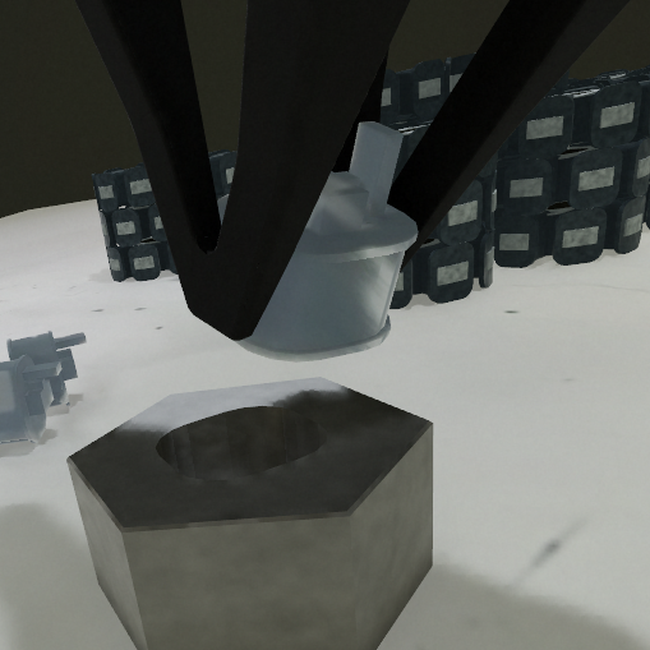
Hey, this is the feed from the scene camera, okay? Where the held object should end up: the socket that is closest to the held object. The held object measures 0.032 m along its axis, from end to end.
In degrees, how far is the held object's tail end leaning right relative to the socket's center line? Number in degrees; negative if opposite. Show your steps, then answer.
Bottom at (295, 316)
20 mm back along its center line: (314, 210)
If it were straight, that would be at (286, 206)
The difference has a component of 26.3 px right
At about 5.93 px/mm, that's 26.3 / 5.93 = 4.4 mm
Its tail end leans asin(4.4 / 20) = 13° that way, so its bottom points left
So: +13
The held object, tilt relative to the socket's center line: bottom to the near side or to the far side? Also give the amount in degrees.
14° to the far side
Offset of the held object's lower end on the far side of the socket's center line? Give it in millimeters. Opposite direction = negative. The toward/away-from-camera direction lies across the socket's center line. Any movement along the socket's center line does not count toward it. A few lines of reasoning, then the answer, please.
Bottom at (295, 316), socket at (238, 439)
Gap along the axis ≈ 24.8 mm
Pushed straight in, it lands at (305, 435)
Its miss has a component of 3.2 px to the near side
Scale that way ≈ 1.96 px/mm
Offset = 3.2 / 1.96 = 1.6 mm
So: -1.6
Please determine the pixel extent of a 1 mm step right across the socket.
4.8
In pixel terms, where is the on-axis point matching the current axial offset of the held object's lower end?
(223, 325)
